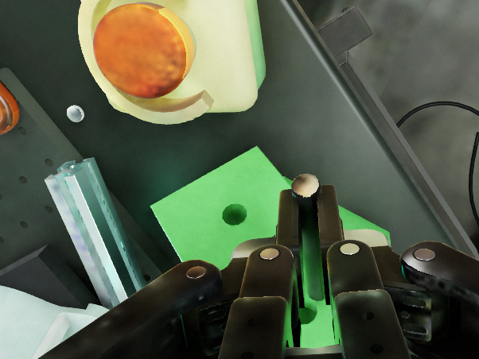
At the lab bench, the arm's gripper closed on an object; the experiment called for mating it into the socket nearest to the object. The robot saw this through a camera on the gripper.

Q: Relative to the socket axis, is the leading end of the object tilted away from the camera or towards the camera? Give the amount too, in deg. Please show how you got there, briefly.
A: If it were straight, the object would be seen about 23° from end-on
It's seen about 22° from end-on
Its back end leans 23 - 22 = 1° towards the camera, so its leading end points away from the camera
=> 1° away
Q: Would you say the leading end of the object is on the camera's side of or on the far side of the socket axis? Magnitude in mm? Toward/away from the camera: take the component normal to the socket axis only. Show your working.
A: Leading end at (318, 292), socket at (302, 310)
Gap along the axis ≈ 5.6 mm
Pushed straight in, it lands at (318, 297)
Its miss has a component of 10.6 px away from the camera
Scale that way ≈ 2.12 px/mm
Offset = 10.6 / 2.12 = 5.0 mm
=> 5.0 mm to the far side
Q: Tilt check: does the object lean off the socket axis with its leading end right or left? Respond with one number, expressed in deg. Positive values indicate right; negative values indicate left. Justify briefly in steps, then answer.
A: Leading end at (318, 292)
50 mm back along its center line: (311, 241)
If it were straight, that would be at (312, 239)
The difference has a component of 1.4 px left
At about 2.63 px/mm, that's 1.4 / 2.63 = 0.5 mm
Its back end leans asin(0.5 / 50) = 1° that way, so its leading end points right
=> 1
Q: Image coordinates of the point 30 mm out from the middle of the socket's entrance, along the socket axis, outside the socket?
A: (298, 282)
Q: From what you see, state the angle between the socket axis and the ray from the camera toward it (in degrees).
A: 21
